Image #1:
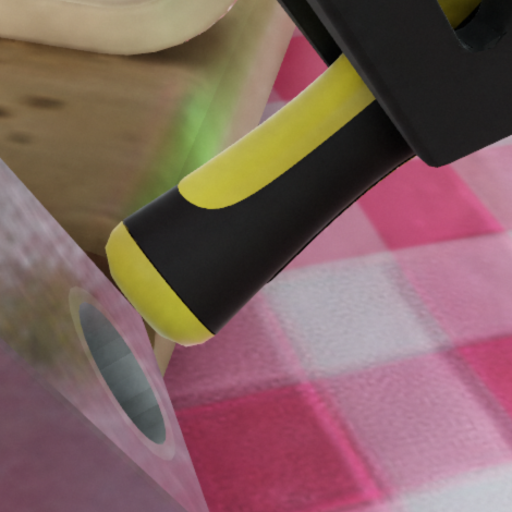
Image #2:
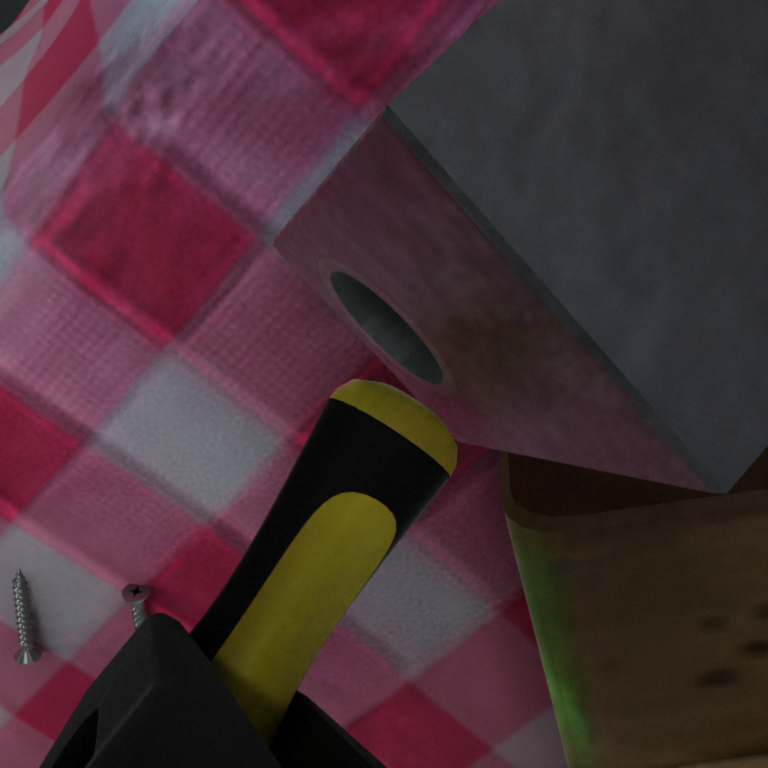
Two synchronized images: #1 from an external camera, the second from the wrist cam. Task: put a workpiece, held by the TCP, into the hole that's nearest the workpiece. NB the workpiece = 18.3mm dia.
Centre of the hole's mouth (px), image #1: [123, 373]
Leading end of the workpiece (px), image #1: [137, 304]
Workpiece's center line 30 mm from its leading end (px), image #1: [324, 150]
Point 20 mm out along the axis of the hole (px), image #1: [266, 292]
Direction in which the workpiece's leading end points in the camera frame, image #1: [-0.78, 0.62, 0.12]
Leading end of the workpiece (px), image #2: [410, 405]
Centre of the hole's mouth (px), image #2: [385, 329]
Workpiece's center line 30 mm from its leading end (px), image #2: [278, 608]
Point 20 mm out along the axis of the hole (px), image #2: [273, 441]
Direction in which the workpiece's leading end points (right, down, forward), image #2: [0.54, -0.82, 0.18]
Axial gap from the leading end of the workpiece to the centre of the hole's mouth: 4.4 mm
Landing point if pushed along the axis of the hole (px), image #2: [433, 381]
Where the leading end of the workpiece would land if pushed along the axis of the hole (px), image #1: [107, 321]
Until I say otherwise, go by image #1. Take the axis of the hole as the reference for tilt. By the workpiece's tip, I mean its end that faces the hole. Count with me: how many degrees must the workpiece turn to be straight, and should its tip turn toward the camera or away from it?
6 degrees, away from the camera.
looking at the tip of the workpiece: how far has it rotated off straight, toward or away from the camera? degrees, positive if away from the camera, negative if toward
-6°
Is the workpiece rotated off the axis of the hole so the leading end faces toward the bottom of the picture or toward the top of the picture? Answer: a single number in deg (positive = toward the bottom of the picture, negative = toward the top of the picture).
9
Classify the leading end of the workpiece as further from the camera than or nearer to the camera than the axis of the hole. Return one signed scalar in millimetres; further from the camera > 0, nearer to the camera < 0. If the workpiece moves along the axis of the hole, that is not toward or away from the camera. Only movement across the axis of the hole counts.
6.6
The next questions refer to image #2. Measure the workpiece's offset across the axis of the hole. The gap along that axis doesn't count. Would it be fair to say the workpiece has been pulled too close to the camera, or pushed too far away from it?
pushed
